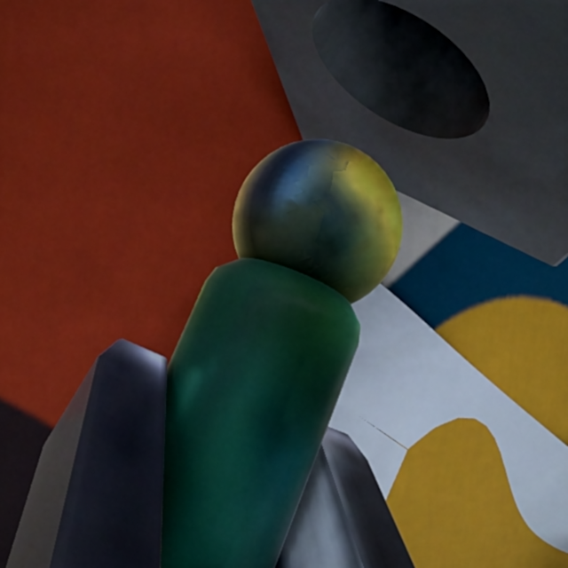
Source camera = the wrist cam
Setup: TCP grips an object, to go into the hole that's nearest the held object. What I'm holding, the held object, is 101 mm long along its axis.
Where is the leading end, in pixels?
(347, 153)

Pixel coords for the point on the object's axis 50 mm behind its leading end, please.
(222, 460)

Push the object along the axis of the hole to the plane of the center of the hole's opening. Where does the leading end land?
(394, 76)

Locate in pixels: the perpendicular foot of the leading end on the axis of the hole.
(349, 153)

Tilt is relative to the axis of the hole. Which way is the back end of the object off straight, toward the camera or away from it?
Toward the camera, by 6°.

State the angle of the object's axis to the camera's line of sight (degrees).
64°

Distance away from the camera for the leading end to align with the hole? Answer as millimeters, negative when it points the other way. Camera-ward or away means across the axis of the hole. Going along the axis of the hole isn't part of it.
-0.5

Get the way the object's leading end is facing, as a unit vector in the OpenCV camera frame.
[0.37, -0.91, 0.17]

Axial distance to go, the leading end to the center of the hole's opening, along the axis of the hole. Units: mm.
14.7 mm

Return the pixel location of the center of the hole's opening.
(396, 76)

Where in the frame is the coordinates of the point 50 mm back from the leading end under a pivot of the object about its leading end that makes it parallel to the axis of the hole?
(176, 428)

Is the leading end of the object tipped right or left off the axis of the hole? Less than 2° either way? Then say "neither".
left

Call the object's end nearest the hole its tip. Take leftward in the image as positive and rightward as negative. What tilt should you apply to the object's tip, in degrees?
-9°
